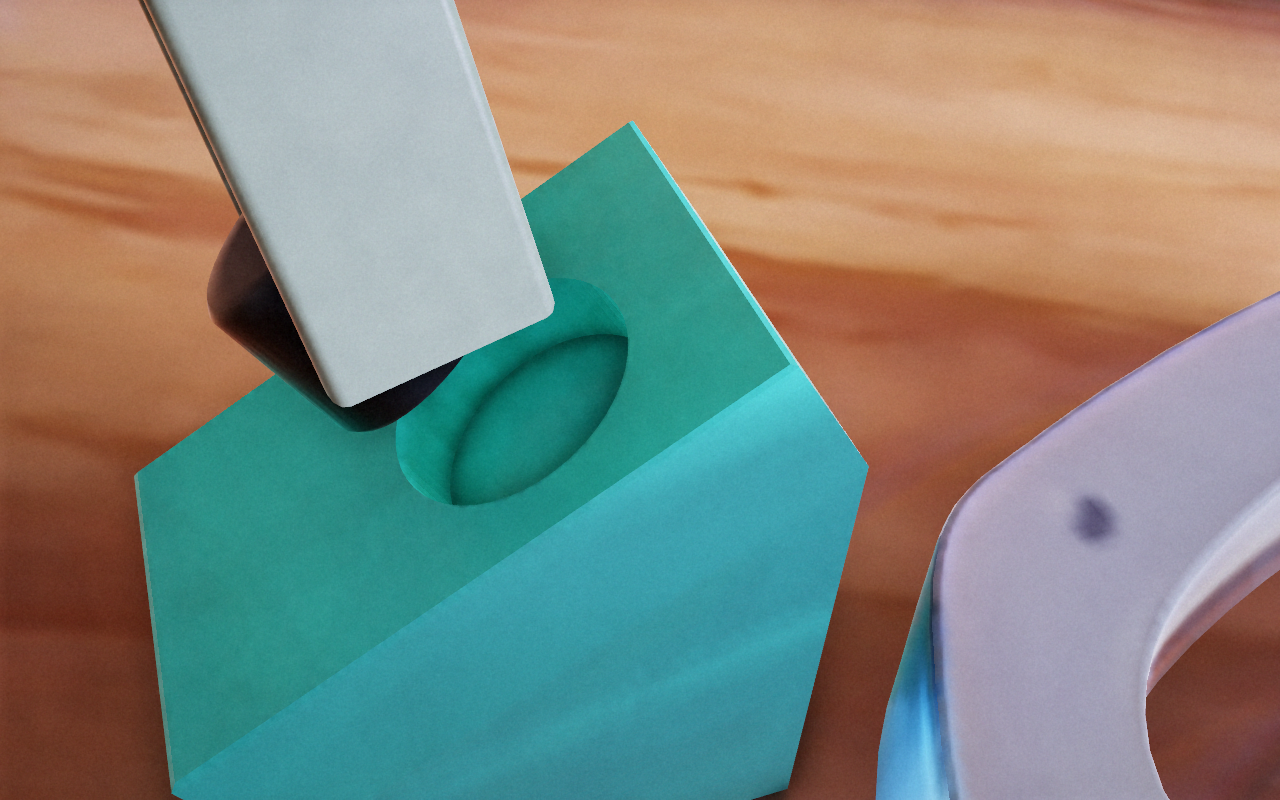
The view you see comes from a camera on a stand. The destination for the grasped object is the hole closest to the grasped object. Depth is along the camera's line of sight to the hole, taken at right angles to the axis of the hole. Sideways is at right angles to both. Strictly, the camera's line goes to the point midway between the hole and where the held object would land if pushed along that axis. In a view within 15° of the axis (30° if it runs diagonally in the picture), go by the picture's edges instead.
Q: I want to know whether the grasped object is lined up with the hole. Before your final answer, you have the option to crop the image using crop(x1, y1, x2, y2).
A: crop(150, 0, 760, 610)
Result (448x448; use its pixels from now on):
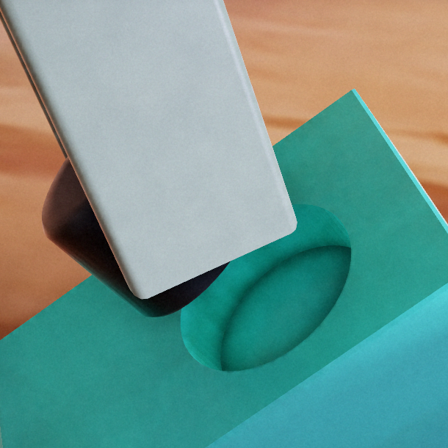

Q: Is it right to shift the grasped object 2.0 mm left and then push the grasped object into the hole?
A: Not yet. That move goes the wrong way. Swing the grasped object's tail end 9 degrees right and 12 degrees towards the camera, pivoting on its leading end. Move the grasped object 2.0 mm right. Then guide it straight in.
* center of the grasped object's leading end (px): x=198, y=236
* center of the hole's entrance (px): x=263, y=284
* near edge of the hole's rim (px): x=311, y=333
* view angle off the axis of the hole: 50 degrees

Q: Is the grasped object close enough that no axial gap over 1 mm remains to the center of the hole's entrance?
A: no
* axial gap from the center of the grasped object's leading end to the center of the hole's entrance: 15.6 mm
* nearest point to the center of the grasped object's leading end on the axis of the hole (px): x=207, y=225
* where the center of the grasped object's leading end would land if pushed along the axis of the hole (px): x=255, y=294
